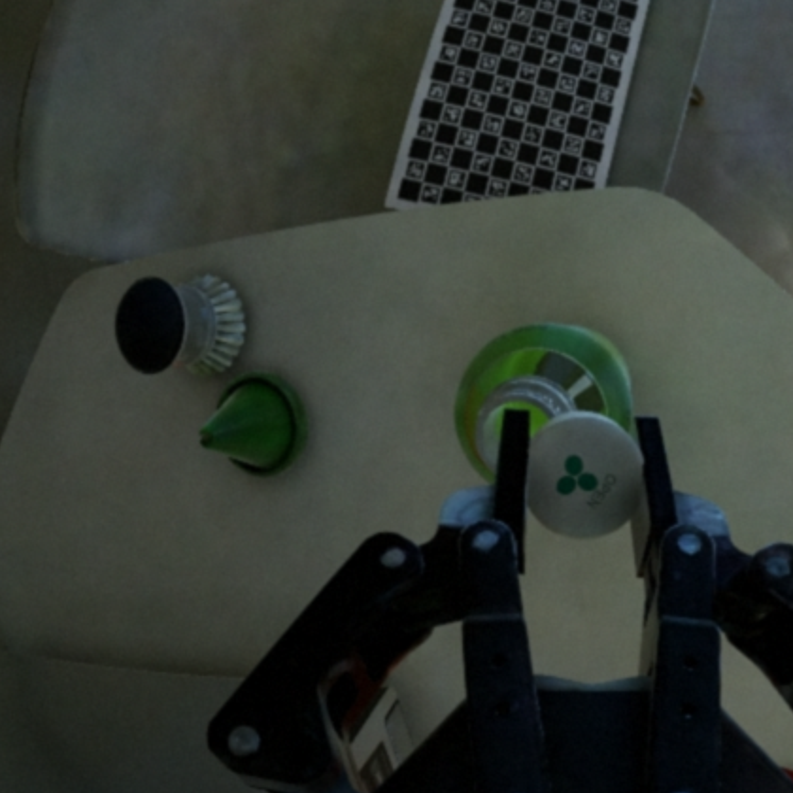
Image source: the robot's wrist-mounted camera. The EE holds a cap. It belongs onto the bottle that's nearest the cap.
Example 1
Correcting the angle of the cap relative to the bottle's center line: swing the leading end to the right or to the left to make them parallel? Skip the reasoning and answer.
Right

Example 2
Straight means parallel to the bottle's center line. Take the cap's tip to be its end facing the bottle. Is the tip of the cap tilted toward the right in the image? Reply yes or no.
no

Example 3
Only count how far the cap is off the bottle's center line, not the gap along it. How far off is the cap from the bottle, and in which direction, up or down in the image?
5.7 mm down

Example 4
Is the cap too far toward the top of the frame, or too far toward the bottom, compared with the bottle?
Too far toward the bottom

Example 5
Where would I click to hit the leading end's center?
x=580, y=468

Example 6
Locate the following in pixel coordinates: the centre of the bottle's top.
x=517, y=438

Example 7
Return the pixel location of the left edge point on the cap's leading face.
x=522, y=468

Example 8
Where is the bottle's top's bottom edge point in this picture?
x=518, y=482

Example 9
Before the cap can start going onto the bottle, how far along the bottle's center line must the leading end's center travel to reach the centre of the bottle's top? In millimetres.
Hard to tell when looking along the axis: probably 0 to 19 mm. A look from the side would settle it.

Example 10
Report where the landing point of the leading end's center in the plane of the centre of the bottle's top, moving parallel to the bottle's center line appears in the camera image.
x=582, y=459

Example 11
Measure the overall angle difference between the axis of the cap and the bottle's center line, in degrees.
7°
